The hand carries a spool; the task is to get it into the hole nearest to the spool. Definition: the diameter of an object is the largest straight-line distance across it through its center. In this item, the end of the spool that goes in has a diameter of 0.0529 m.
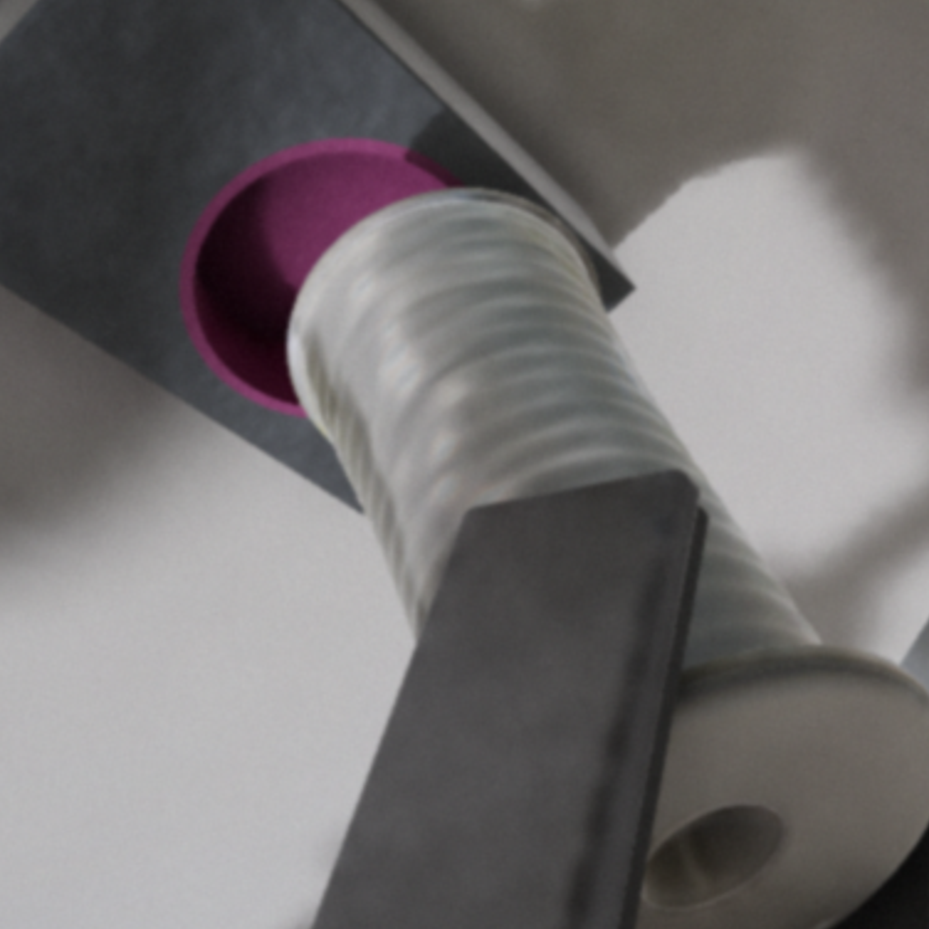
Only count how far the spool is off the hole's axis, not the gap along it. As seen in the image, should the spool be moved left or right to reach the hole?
Left

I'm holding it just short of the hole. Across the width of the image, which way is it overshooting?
To the right.

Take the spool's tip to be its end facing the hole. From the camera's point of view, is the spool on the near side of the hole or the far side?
The near side.
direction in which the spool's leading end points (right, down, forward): [-0.32, -0.55, 0.77]

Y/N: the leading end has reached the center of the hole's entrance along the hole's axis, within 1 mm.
no
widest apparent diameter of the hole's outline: 295 px
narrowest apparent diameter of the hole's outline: 255 px
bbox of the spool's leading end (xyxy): [287, 187, 598, 466]

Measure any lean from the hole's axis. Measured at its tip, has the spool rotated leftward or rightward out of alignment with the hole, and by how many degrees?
Leftward, 3°

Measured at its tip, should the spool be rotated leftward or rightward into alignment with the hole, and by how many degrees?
Rightward, 3°
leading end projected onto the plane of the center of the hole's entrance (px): [413, 248]
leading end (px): [448, 336]
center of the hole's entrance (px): [345, 288]
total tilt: 3°
